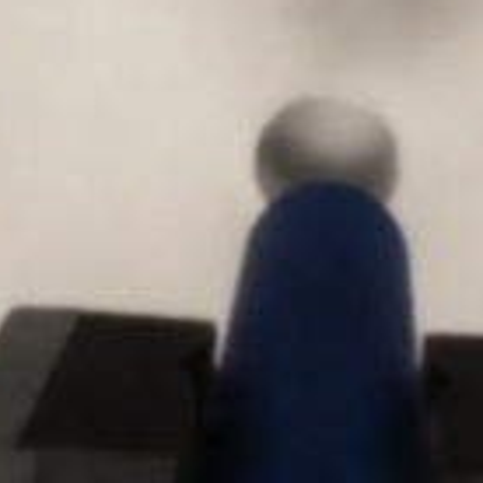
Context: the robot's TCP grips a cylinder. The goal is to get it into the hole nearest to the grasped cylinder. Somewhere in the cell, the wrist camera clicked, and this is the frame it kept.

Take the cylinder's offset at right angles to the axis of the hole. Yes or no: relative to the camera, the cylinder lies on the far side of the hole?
No
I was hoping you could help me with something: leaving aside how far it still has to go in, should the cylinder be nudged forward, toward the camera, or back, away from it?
back
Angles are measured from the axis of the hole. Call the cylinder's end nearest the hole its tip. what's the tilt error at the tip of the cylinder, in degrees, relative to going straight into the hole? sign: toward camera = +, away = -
-7°
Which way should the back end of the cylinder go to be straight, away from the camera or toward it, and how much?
Away from the camera, 7 degrees.
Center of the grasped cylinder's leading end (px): (326, 265)
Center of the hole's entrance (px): (326, 164)
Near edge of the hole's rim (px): (330, 93)
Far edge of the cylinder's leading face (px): (322, 352)
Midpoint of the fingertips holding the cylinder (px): (315, 415)
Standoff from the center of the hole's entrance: 2.13 cm
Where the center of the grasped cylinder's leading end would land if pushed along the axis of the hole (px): (331, 146)
